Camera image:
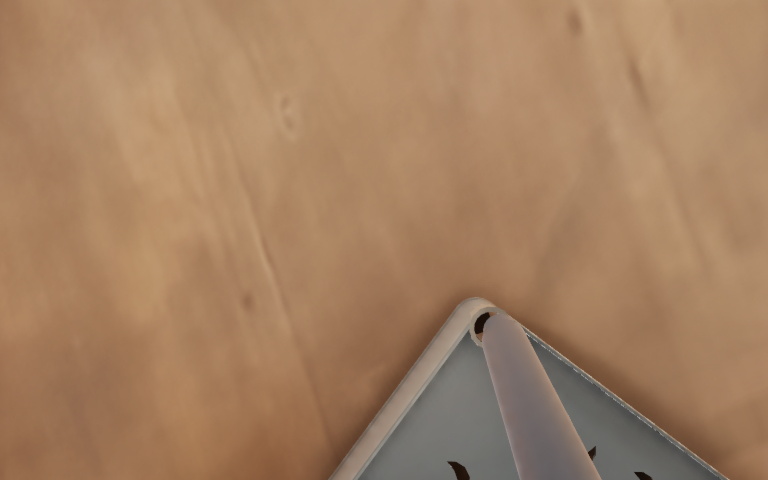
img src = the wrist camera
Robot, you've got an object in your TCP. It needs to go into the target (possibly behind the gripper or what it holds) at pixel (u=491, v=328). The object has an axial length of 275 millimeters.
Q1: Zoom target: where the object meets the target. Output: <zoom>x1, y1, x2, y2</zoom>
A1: <zoom>440, 270, 540, 370</zoom>
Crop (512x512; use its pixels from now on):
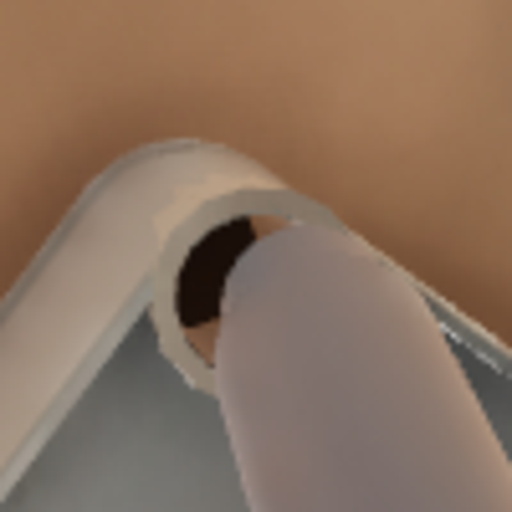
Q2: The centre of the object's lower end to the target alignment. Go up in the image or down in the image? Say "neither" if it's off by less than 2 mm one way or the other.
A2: neither
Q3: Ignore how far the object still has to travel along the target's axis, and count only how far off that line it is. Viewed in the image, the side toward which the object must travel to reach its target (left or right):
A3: Left
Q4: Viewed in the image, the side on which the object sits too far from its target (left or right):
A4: Right
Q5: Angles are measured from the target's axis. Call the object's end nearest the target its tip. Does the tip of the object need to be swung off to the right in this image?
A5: No.
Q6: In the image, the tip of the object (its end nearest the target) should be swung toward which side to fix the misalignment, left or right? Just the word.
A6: left
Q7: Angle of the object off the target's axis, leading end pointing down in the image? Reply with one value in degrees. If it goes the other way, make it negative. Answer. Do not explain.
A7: -8
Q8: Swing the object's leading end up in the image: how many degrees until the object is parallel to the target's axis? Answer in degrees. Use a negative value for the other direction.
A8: -8
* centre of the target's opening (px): (262, 297)
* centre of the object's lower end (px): (307, 309)
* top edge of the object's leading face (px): (307, 224)
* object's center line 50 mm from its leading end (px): (373, 477)
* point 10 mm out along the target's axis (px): (278, 307)
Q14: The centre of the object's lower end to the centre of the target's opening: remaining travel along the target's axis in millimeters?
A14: Unclear from nearly end-on: probably 2 to 38 mm. A look from the side would settle it.
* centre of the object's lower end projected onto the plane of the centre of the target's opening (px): (296, 303)
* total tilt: 8°
